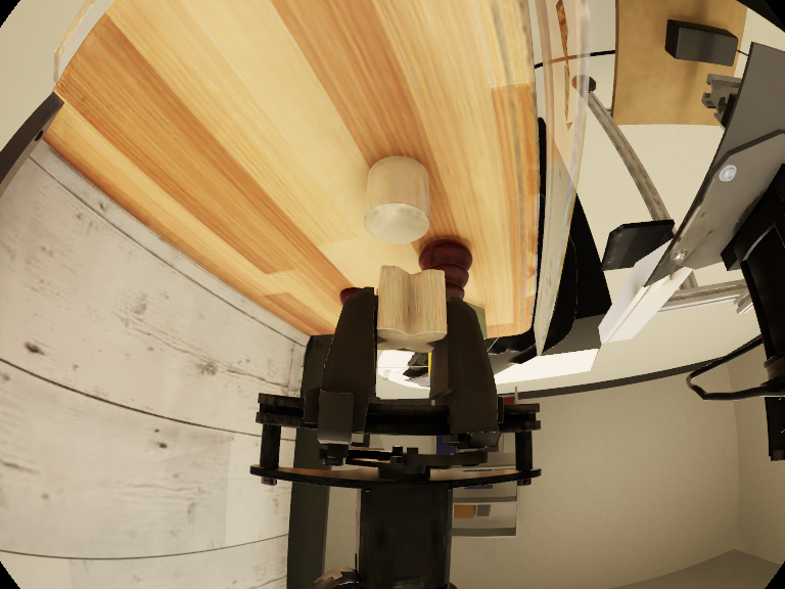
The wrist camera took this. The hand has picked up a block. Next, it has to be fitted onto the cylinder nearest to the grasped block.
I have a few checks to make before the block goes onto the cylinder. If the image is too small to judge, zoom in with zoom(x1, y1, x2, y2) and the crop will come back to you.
zoom(280, 160, 510, 390)
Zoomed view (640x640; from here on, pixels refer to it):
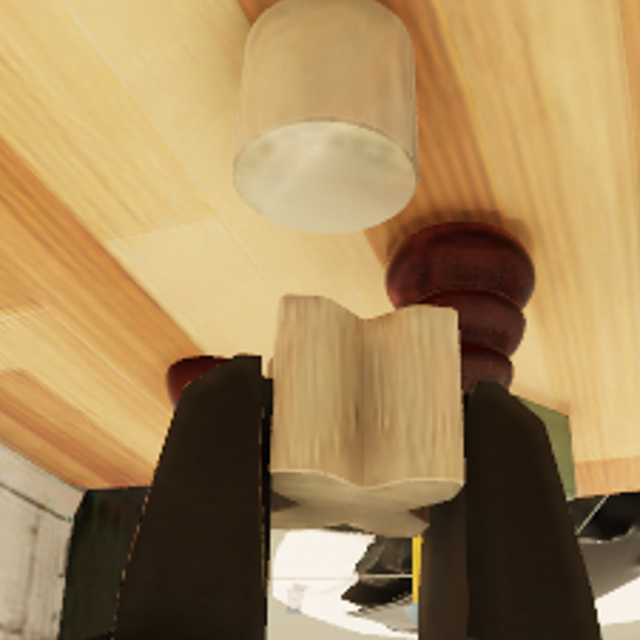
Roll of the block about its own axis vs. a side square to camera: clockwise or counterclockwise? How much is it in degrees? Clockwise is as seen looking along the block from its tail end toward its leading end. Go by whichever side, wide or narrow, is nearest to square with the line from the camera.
Clockwise, 9°
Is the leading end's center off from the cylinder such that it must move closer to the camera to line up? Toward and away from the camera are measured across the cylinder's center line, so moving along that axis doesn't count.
Yes
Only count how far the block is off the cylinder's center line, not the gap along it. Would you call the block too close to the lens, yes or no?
No
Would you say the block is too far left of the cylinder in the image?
No
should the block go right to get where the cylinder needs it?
no
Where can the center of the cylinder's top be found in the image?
(324, 182)
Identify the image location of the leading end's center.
(356, 344)
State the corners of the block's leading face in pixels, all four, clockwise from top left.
(279, 291), (460, 307), (419, 387), (265, 375)
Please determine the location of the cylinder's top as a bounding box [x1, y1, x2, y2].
[230, 120, 419, 236]
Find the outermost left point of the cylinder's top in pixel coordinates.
(230, 181)
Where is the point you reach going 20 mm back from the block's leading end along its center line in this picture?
(354, 477)
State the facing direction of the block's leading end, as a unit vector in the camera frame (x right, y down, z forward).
[0.03, -0.90, 0.44]
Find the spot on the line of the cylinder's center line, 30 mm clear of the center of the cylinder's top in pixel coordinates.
(318, 355)
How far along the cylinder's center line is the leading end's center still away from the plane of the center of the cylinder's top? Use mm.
26.4 mm
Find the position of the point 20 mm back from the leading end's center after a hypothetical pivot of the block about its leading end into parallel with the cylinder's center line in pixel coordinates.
(353, 476)
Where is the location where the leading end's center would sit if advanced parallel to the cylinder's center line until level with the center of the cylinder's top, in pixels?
(358, 196)
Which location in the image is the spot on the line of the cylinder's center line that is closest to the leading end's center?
(319, 332)
